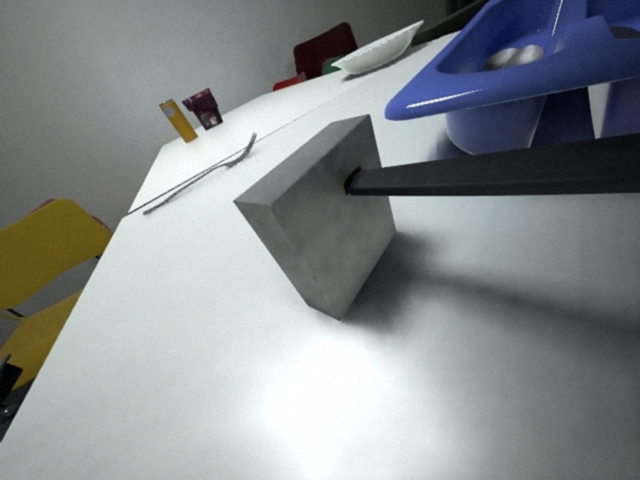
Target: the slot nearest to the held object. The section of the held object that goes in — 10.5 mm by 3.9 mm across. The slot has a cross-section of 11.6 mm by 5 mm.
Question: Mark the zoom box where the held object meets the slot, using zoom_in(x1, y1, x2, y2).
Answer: zoom_in(310, 100, 460, 250)
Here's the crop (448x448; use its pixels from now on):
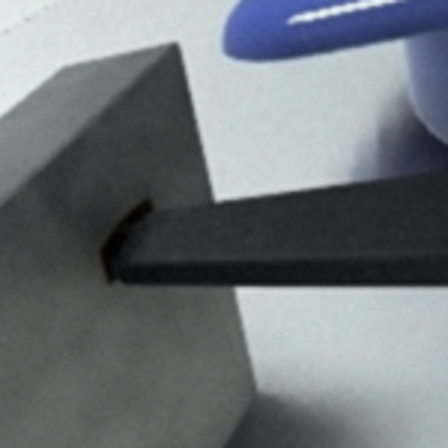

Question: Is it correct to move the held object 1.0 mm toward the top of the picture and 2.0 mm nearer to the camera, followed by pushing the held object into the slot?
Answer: Not yet. That move goes the wrong way. Tilt the held object's rear end 4° toward the bottom of the picture and 2° further from the camera, pivoting on its leading end. Turn it 5° clockwise, as seen from its rear end. Shift the held object 1.0 mm toward the top of the picture and 2.0 mm further from the camera. Then guide it straight in.
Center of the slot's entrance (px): x=129, y=238
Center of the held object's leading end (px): x=129, y=247
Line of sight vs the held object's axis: 54°
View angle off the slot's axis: 56°
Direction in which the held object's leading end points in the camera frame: [-0.71, -0.11, 0.69]
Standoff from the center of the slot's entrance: 1.4 mm
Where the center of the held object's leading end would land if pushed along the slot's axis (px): x=118, y=247
